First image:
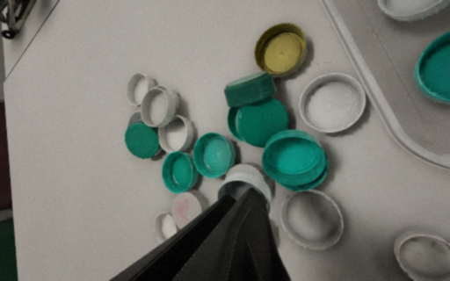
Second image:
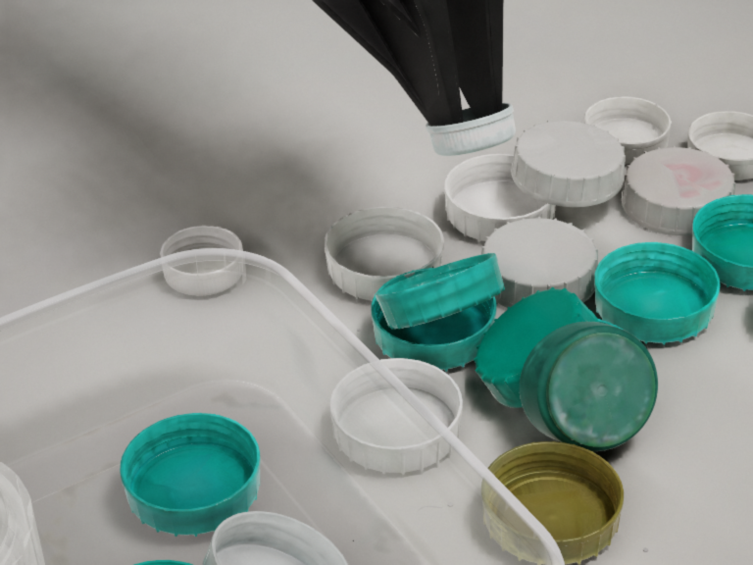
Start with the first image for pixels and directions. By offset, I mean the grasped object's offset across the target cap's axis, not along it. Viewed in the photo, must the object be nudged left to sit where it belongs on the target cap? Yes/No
No
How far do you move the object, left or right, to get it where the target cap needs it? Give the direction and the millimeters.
25.3 mm right
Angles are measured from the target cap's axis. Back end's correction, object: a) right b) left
a
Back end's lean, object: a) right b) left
b
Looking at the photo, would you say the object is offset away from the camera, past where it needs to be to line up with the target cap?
No
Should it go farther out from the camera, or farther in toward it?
Farther out from the camera, 4.6 mm.
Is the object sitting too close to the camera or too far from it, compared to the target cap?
Too close
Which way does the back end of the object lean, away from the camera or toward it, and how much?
Toward the camera, 8 degrees.
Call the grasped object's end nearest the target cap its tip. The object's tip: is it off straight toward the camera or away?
Away, by 8°.
